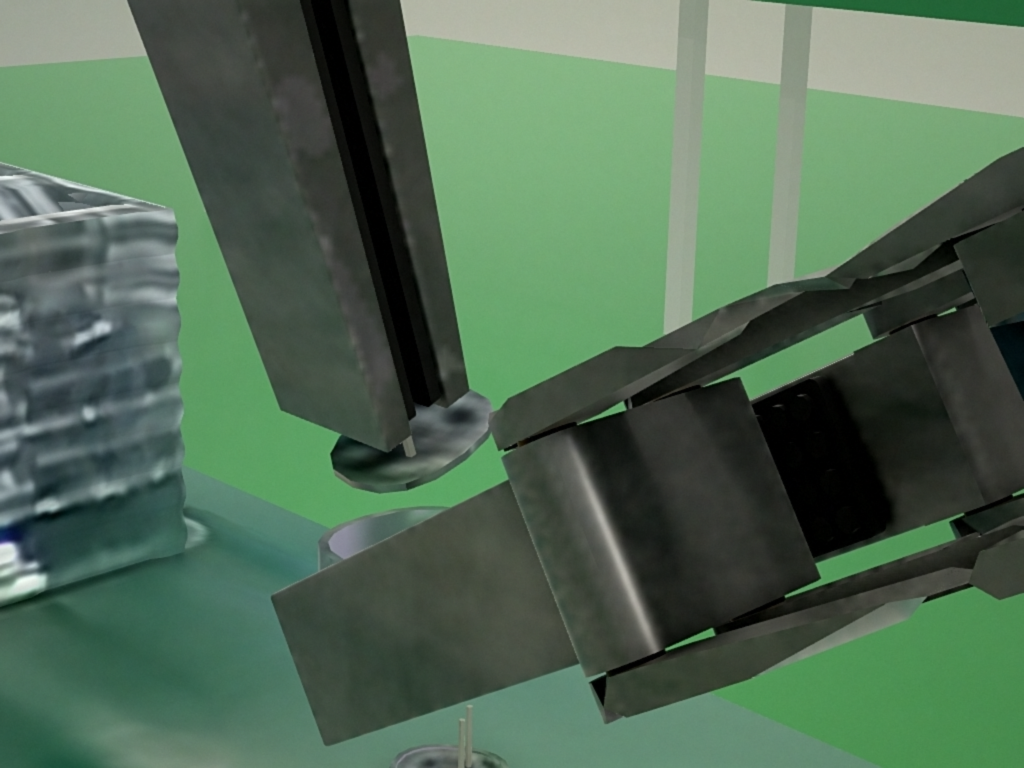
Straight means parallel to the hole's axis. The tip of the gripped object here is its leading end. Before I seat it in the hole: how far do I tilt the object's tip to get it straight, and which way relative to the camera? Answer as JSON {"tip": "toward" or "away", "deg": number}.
{"tip": "toward", "deg": 15}
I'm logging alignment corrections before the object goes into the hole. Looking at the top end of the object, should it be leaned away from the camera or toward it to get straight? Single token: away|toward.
away
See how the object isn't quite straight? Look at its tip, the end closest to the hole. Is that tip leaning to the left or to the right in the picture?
Right
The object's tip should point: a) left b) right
a
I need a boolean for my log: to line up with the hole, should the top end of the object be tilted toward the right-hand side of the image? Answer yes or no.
yes
